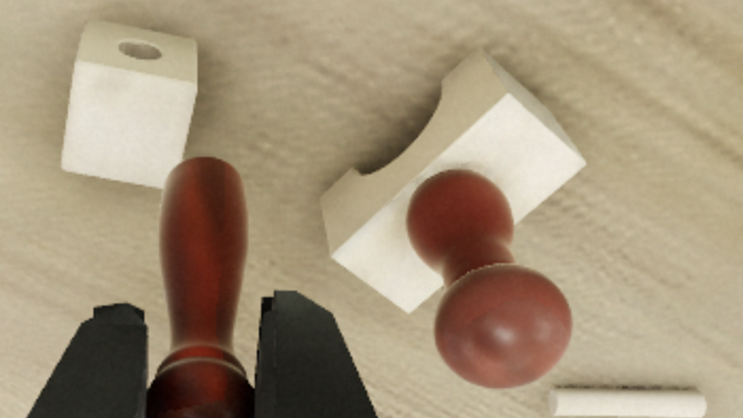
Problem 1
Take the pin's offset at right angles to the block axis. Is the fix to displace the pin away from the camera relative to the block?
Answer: No
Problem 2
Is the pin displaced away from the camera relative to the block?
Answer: Yes
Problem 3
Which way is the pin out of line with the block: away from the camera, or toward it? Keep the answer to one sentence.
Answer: It is out of line away from the camera.
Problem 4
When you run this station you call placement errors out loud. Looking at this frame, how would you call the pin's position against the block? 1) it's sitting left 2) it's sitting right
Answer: 2
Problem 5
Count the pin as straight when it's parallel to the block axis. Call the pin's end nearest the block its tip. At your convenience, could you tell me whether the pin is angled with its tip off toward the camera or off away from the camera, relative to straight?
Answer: Toward
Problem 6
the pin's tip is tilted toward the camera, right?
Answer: yes
